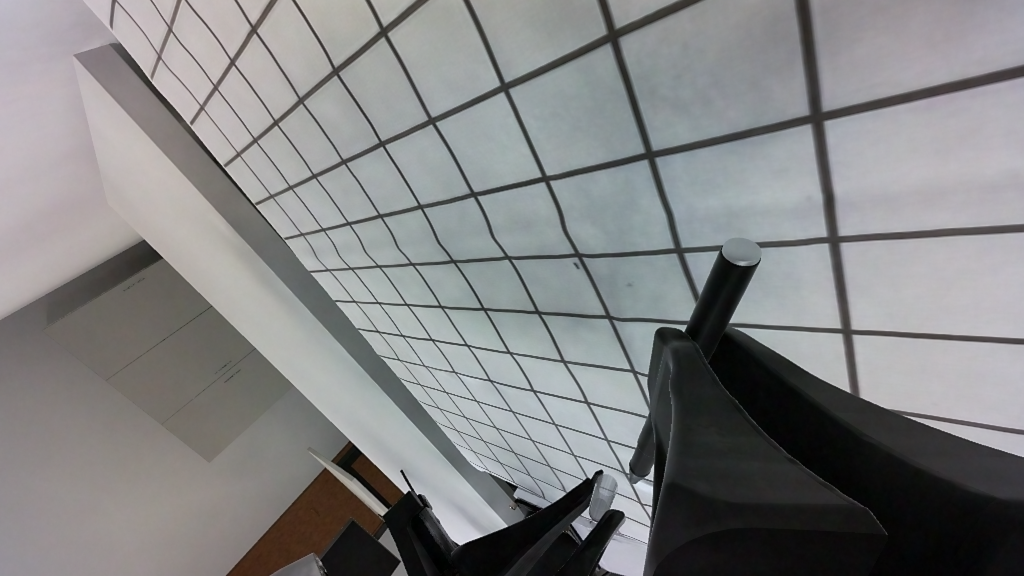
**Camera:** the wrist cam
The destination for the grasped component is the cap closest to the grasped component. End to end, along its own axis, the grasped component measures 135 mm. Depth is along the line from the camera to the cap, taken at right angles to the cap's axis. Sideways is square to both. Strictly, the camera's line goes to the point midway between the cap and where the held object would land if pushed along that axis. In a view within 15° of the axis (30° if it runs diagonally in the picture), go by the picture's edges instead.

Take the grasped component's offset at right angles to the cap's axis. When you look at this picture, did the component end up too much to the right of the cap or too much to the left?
right
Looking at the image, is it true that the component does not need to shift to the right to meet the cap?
Yes
